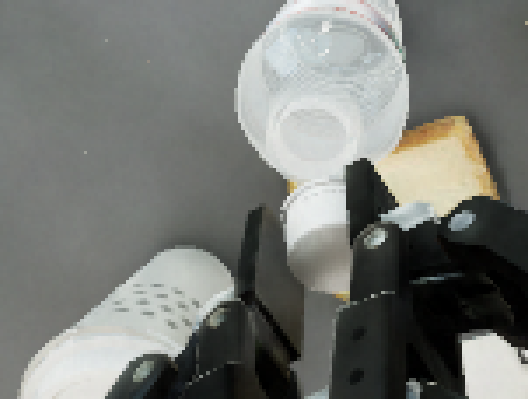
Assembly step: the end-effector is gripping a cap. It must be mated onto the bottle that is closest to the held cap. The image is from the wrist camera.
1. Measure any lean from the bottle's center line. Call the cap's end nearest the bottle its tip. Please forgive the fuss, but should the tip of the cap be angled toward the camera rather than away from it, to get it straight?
No
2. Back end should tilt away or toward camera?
toward
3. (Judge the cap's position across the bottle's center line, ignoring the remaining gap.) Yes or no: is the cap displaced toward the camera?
No
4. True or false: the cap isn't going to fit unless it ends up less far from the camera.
True
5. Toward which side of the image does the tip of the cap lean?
Left
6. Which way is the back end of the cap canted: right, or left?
It's canted right.
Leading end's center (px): (331, 214)
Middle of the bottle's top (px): (311, 143)
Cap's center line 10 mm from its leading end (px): (334, 241)
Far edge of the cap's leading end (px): (321, 251)
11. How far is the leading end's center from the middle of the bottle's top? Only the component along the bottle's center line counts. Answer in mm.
Unclear at this size: probably 0 to 19 mm. A closer look would settle it.
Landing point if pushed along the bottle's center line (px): (333, 193)
